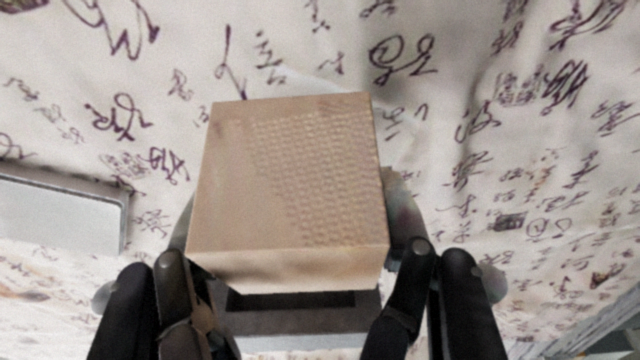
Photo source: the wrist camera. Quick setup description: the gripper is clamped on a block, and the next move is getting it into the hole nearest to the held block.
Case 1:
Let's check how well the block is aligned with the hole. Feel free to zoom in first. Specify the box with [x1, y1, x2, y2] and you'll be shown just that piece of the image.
[130, 10, 480, 360]
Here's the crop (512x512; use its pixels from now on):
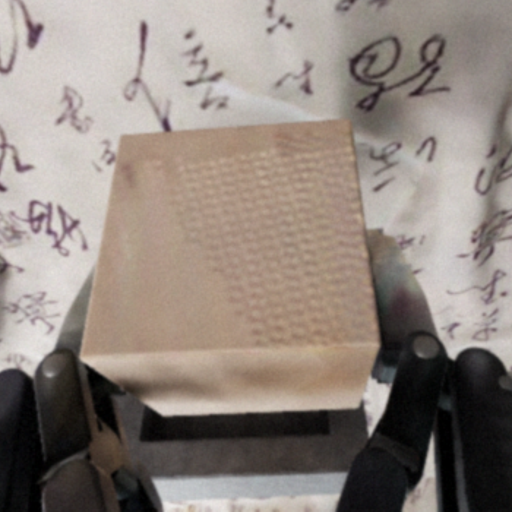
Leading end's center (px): (259, 319)
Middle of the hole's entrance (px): (238, 352)
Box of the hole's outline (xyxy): [138, 281, 333, 442]
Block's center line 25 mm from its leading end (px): (249, 287)
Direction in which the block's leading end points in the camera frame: [0.07, 0.49, 0.87]
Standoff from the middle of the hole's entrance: 18.4 mm
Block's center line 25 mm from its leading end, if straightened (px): (255, 271)
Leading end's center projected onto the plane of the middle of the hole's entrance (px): (261, 348)

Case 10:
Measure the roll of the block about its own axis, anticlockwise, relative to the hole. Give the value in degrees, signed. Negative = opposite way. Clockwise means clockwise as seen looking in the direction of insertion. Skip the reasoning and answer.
-1

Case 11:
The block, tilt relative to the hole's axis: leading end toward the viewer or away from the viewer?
Away

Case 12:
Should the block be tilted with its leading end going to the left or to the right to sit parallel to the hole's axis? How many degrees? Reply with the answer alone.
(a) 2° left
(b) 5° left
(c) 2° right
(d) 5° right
b
